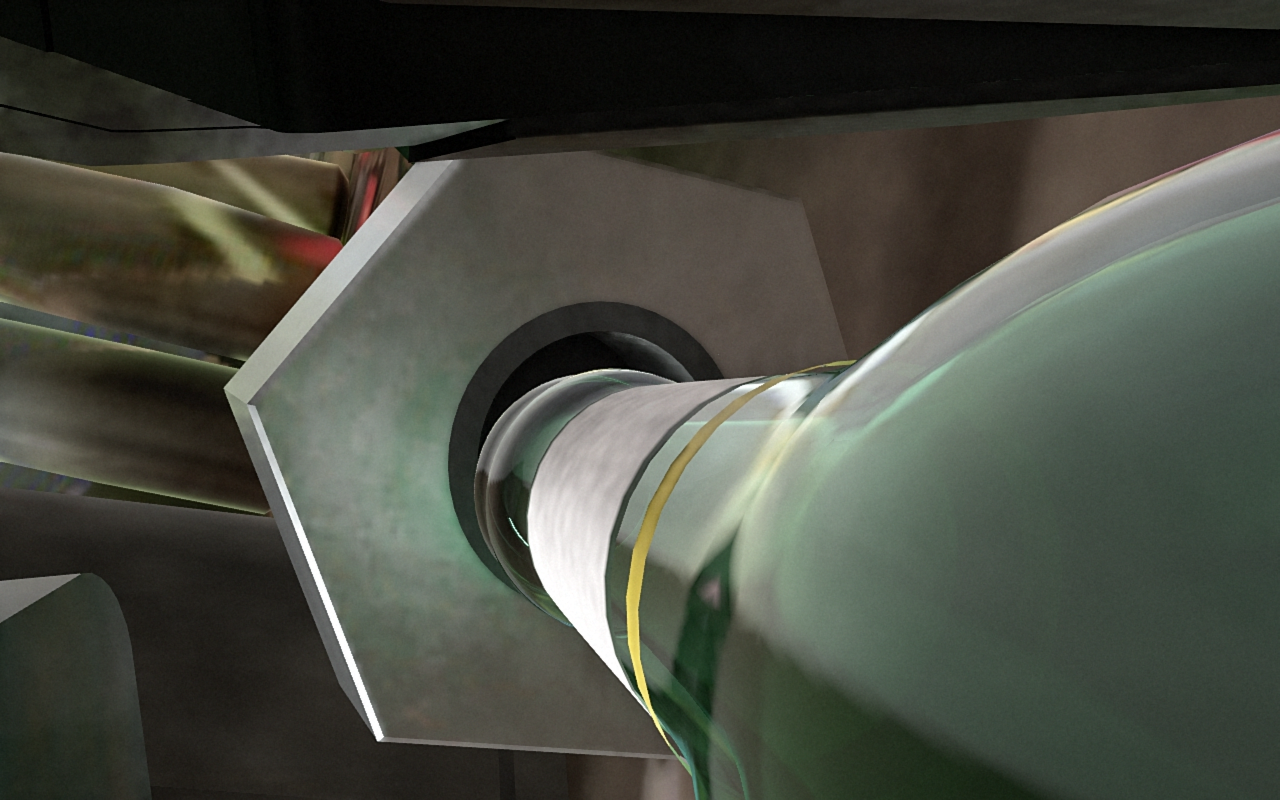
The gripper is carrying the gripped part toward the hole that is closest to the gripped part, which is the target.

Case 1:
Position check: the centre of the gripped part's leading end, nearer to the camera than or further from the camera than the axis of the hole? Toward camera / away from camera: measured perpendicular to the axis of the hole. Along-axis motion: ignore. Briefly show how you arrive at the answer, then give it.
Leading end at [576, 484], hole at [600, 458]
Gap along the axis ≈ 0.7 mm
Pushed straight in, it lands at [574, 483]
Its miss has a component of 15.9 px nearer to the camera
Scale that way ≈ 7.72 px/mm
Offset = 15.9 / 7.72 = 2.1 mm
=> Nearer

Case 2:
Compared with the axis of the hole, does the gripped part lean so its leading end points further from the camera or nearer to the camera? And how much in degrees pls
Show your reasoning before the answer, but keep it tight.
Leading end at [576, 484]
50 mm back along its center line: [767, 562]
If it were straight, that would be at [770, 561]
The difference has a component of 2.5 px nearer to the camera
At about 10.1 px/mm, that's 2.5 / 10.1 = 0.2 mm
Its tail end leans asin(0.2 / 50) = 0° that way
=> 0°

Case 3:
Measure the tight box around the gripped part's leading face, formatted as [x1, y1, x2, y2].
[470, 375, 676, 591]

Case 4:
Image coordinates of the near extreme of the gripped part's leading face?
[477, 448]

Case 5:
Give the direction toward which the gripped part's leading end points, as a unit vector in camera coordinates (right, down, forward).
[-0.37, -0.08, 0.92]

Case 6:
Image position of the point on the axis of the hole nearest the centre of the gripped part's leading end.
[602, 458]
